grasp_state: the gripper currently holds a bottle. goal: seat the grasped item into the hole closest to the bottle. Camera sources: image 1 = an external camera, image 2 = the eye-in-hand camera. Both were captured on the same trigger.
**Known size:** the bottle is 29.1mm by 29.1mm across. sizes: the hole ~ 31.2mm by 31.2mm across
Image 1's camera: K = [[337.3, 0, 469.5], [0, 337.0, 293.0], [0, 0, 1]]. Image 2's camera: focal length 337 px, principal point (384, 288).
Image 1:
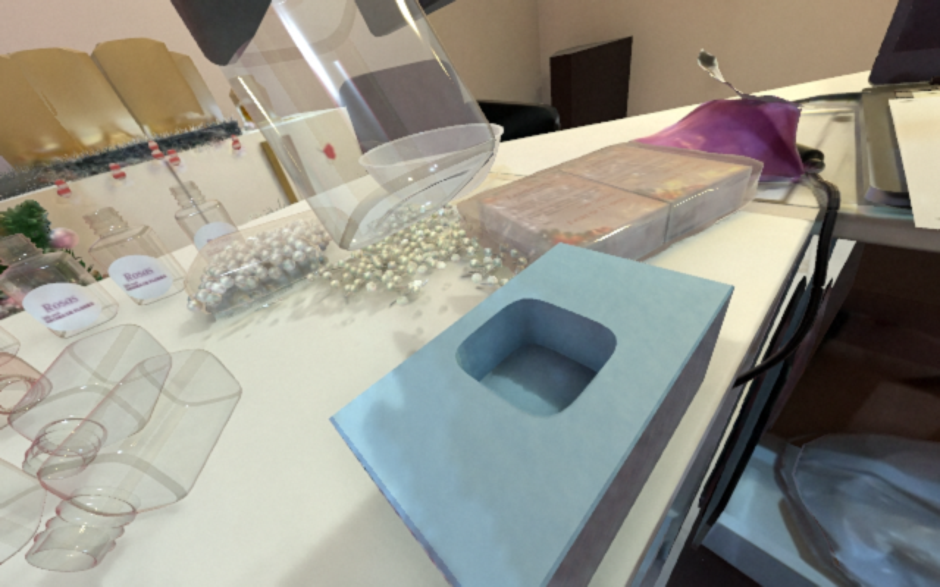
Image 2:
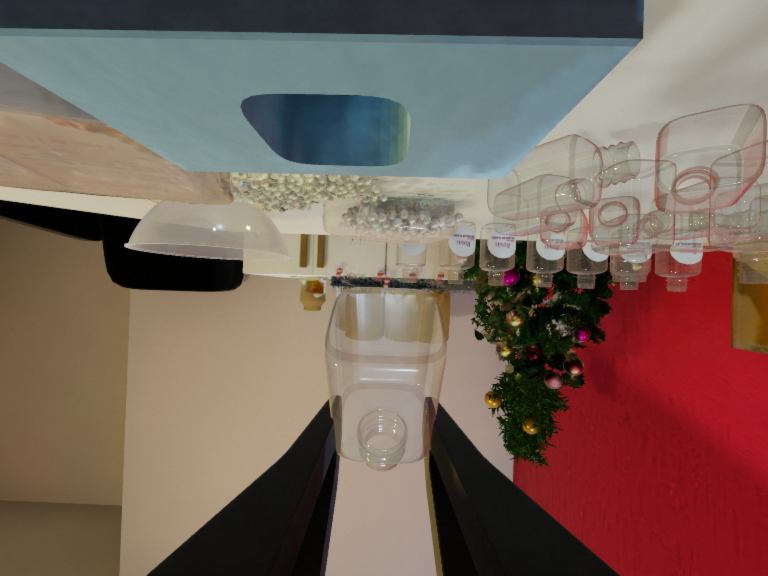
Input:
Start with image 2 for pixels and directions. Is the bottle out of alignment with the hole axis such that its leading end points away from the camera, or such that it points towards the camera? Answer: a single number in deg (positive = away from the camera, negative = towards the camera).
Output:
-34.2

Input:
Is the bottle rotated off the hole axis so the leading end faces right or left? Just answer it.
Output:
left

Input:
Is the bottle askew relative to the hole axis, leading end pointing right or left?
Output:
left

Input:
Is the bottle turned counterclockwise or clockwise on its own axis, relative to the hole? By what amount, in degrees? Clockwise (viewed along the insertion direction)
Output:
0.9 degrees clockwise

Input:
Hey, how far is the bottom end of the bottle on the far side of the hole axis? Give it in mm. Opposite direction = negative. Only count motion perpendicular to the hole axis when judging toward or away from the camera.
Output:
11.7

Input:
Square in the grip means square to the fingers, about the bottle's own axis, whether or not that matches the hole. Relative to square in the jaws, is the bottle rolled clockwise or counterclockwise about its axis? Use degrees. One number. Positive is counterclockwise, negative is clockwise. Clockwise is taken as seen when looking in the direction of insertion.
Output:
1.4

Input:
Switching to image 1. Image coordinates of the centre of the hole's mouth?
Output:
(533, 346)

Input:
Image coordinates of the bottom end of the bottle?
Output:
(420, 207)

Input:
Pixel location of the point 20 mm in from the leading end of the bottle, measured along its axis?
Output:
(357, 108)

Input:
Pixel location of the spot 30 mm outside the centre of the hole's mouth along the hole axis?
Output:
(521, 231)

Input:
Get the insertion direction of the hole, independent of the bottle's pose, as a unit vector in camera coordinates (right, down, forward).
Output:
[0.18, 0.80, 0.57]

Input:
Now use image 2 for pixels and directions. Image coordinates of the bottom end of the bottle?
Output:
(386, 315)

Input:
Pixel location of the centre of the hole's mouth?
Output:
(334, 137)

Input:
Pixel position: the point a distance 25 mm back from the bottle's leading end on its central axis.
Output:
(384, 383)

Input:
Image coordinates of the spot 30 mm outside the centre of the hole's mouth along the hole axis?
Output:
(329, 281)

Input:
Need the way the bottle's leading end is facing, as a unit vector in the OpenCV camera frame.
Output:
[0.03, -0.83, -0.56]

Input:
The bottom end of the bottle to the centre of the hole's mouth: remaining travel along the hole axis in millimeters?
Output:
37.6 mm

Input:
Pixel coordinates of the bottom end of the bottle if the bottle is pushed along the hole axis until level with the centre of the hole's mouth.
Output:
(391, 162)

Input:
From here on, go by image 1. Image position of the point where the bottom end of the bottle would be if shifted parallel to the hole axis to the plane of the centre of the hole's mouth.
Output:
(460, 353)
